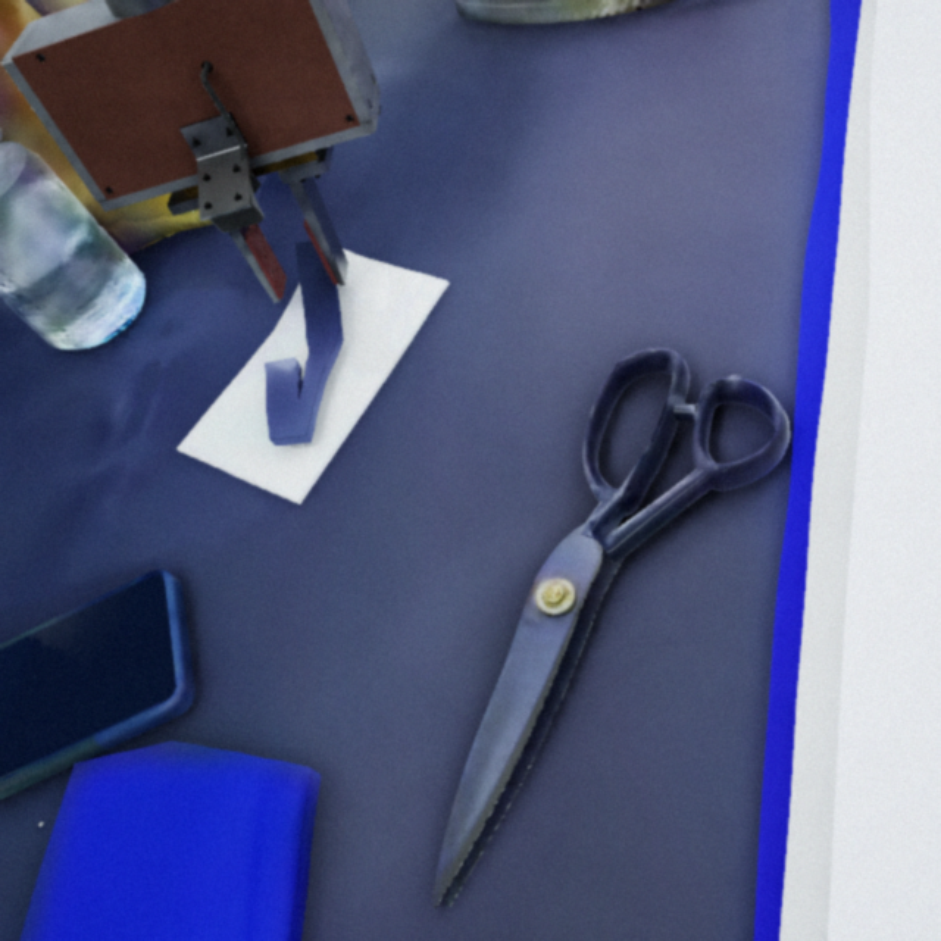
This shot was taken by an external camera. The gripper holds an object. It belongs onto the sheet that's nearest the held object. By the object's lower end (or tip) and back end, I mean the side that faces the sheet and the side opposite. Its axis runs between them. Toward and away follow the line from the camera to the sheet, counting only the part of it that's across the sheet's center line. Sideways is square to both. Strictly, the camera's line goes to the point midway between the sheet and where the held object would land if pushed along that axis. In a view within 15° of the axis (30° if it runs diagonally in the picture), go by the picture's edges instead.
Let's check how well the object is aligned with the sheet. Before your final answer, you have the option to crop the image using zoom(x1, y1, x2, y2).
zoom(90, 100, 660, 670)
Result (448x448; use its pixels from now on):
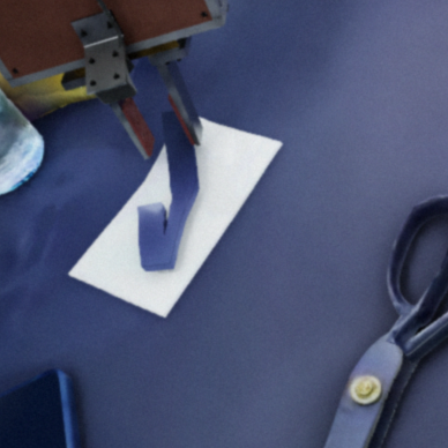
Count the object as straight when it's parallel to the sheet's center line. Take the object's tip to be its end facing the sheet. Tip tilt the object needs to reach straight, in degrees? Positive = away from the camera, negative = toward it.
-3°
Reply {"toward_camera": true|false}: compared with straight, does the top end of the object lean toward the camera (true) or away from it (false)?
{"toward_camera": true}
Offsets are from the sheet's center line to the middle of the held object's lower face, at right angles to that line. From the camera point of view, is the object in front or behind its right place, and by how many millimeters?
Behind, 6.0 mm
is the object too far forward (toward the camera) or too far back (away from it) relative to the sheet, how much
too far back, 6.0 mm
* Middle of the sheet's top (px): [175, 202]
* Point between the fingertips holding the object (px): [173, 142]
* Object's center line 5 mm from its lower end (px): [170, 182]
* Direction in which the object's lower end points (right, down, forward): [0.28, 0.53, 0.80]
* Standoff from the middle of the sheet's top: 7.9 mm
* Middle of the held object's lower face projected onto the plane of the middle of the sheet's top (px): [178, 194]
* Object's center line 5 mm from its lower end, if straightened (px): [170, 182]
